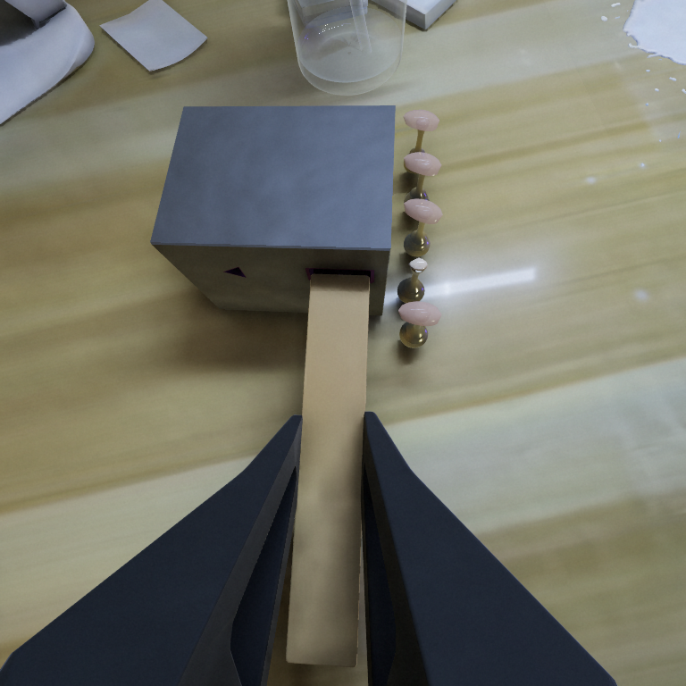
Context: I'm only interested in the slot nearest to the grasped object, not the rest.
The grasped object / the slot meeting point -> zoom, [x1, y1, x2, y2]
[210, 220, 490, 500]
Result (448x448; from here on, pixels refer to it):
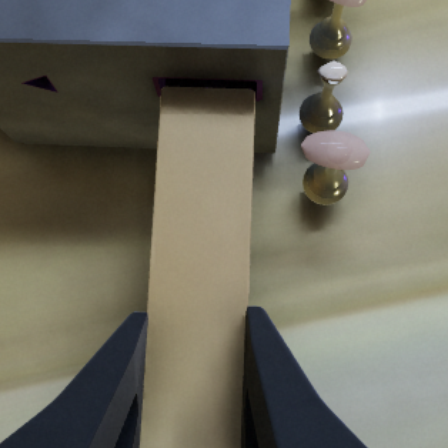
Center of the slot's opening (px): (208, 89)
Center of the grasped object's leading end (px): (208, 93)
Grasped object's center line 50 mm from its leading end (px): (196, 335)
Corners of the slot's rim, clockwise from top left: (157, 77), (256, 81), (256, 99), (163, 96)
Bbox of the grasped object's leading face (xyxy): [160, 85, 255, 101]
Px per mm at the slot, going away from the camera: 2.2
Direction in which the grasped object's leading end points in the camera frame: [0.05, -0.98, 0.19]
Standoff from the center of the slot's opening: 1.1 mm
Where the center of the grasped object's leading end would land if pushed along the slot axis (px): (209, 88)
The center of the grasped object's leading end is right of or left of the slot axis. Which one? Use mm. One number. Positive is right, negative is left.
+0.2
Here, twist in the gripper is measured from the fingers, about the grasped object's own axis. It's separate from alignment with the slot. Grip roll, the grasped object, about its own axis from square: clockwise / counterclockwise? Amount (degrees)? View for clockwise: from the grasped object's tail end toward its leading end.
Counterclockwise, 2 degrees
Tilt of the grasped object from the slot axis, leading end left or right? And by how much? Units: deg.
Left, 1 degree
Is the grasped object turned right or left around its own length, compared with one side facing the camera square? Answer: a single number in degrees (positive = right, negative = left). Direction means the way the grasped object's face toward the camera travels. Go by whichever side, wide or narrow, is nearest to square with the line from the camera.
-3
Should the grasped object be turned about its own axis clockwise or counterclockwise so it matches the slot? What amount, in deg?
Counterclockwise, 2 degrees
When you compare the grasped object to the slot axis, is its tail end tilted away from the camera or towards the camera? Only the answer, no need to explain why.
Away
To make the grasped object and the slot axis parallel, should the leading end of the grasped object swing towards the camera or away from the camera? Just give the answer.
Away
